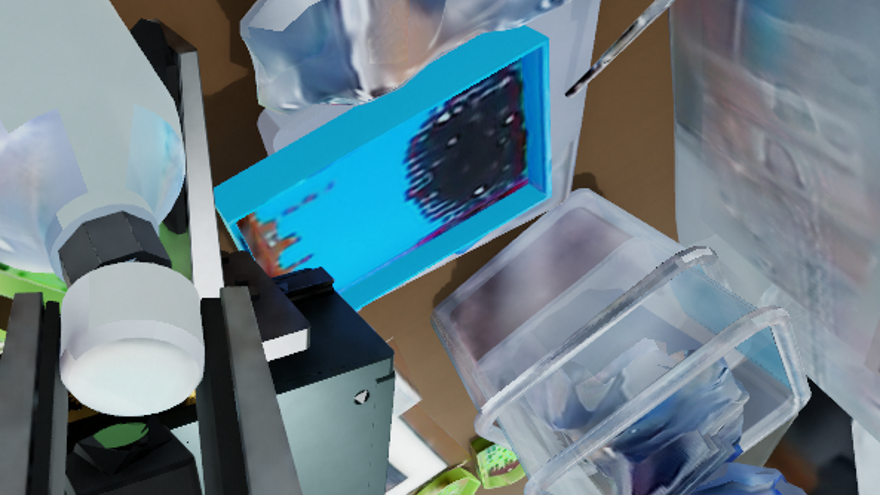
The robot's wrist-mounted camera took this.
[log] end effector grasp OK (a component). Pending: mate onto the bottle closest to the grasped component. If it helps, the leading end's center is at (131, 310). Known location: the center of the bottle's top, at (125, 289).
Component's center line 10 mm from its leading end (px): (133, 362)
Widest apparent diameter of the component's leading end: 140 px
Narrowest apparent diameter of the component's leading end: 90 px
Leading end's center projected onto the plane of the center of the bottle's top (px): (124, 294)
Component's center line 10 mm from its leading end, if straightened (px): (153, 359)
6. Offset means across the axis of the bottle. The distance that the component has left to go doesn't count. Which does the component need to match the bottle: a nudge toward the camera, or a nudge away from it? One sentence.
It needs a nudge toward the camera.
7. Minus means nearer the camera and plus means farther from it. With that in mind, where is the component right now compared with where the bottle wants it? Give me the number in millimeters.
+1.1 mm
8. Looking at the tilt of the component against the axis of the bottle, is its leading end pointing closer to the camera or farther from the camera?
Farther
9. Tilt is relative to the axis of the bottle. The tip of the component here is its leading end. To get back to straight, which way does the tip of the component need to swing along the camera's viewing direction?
Toward the camera
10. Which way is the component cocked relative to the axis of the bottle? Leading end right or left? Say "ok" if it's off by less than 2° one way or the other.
Right
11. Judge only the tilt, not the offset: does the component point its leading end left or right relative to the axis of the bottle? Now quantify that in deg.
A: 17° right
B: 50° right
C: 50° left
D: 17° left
A
